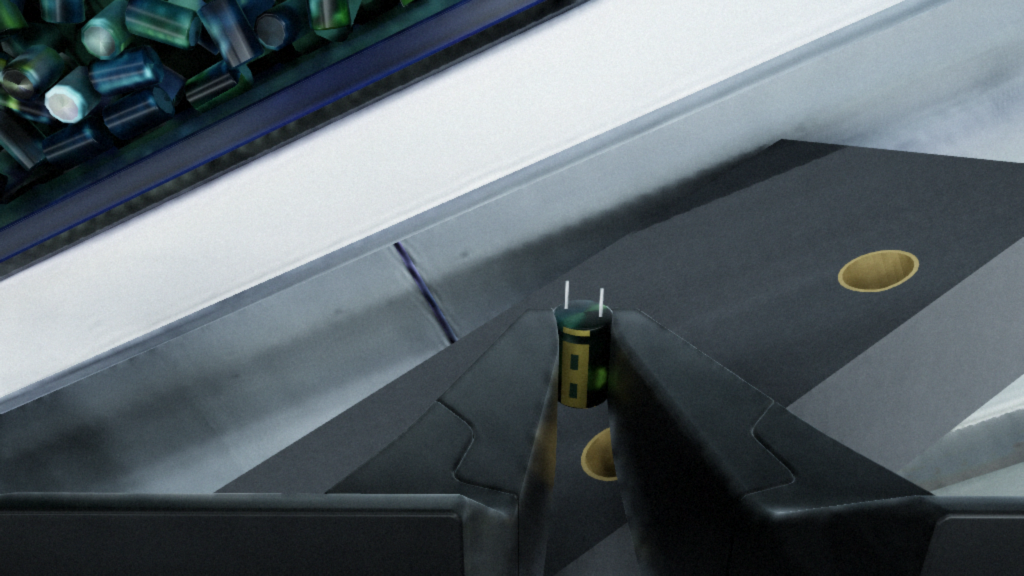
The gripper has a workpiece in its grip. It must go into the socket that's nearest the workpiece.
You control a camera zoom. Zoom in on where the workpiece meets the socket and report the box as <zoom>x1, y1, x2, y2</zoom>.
<zoom>430, 226, 780, 576</zoom>
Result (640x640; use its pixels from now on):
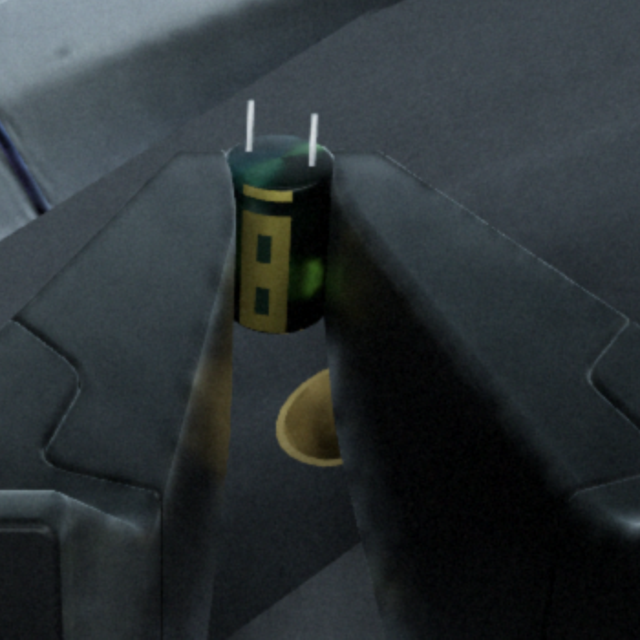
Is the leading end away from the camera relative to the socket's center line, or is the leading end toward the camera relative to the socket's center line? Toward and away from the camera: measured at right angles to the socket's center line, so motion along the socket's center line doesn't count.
toward
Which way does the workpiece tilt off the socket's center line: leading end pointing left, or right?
left
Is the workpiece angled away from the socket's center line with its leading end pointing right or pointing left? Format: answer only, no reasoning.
left
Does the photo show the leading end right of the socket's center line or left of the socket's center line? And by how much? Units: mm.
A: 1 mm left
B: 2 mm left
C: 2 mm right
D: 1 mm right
B
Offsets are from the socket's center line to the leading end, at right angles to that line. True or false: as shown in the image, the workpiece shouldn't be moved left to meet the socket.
True
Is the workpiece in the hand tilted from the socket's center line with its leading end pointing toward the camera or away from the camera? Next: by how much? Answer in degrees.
5.3° away
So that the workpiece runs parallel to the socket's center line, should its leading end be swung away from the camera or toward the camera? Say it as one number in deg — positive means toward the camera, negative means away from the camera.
5.3
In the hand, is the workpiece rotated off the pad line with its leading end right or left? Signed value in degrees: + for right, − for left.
0.0
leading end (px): (273, 307)
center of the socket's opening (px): (345, 410)
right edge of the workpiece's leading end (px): (325, 301)
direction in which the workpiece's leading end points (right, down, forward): [0.00, 0.89, 0.45]
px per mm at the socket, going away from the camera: 7.2
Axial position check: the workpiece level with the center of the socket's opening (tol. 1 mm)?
no
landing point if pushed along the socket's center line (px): (345, 454)
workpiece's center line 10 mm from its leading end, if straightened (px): (224, 204)
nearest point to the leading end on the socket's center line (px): (277, 266)
